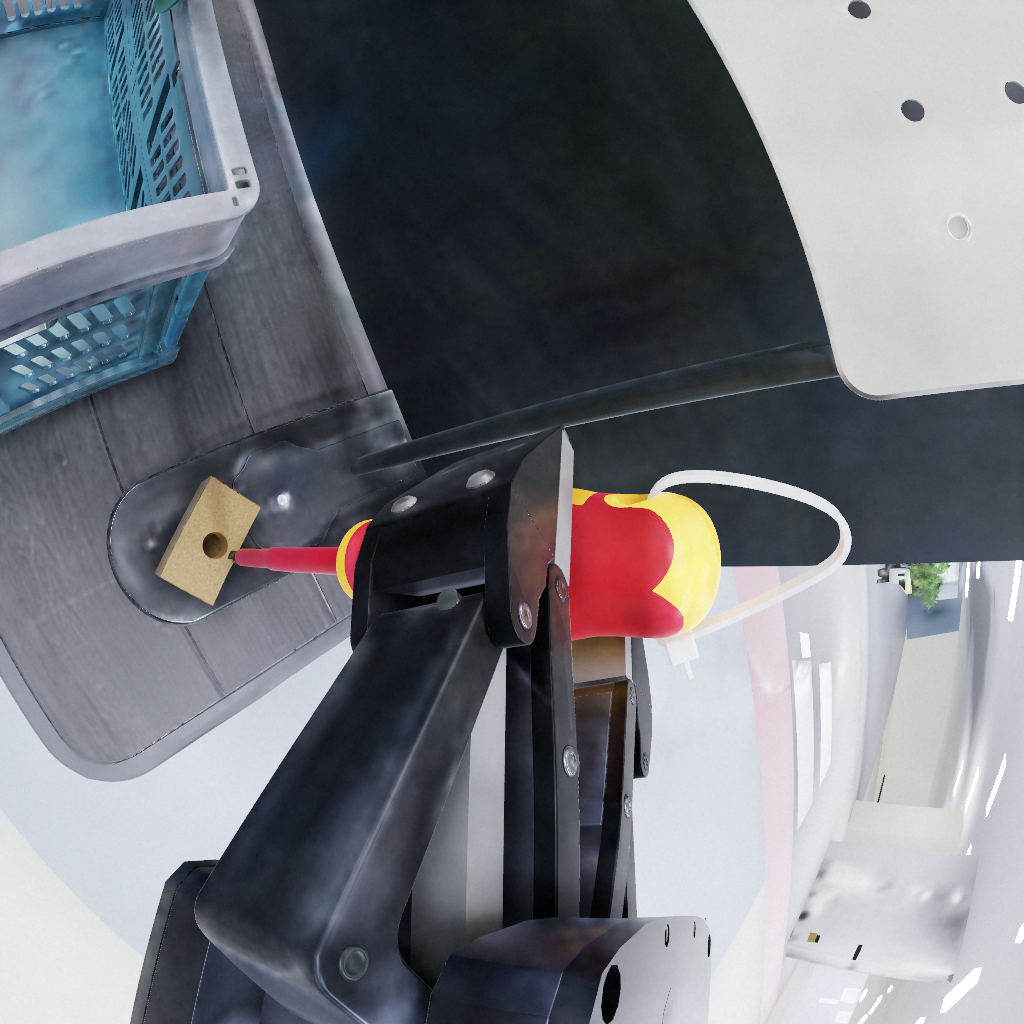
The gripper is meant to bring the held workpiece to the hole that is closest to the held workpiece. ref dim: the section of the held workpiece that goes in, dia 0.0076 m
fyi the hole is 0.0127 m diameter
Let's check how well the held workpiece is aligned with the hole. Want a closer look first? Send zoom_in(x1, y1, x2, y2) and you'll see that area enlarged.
zoom_in(170, 530, 270, 630)
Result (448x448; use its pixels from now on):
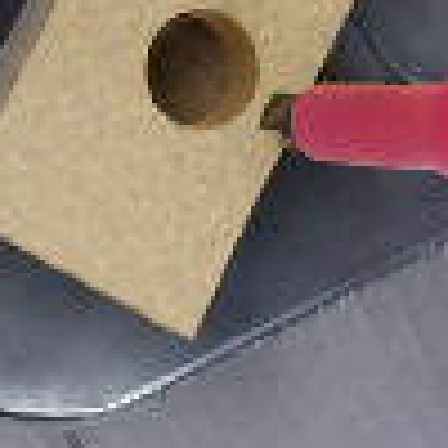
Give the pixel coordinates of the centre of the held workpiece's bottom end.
[264, 119]
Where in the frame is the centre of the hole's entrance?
[202, 69]
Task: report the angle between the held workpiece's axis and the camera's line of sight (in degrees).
22.5
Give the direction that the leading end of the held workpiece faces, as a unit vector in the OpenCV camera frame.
[-0.81, 0.05, 0.58]
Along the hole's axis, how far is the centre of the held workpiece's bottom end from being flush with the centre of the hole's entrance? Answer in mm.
Unclear from nearly end-on: roughly 0 to 19 mm. A side view would settle it.
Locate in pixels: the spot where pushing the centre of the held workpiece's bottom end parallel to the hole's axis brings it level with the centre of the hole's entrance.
[254, 118]
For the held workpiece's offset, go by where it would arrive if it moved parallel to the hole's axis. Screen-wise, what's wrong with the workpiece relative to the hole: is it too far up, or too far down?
It's too far down on the screen.
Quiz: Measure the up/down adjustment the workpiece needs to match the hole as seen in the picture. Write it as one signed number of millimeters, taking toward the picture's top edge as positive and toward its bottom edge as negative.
+4.9 mm
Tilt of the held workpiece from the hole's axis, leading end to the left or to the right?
left
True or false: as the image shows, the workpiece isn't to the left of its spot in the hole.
True
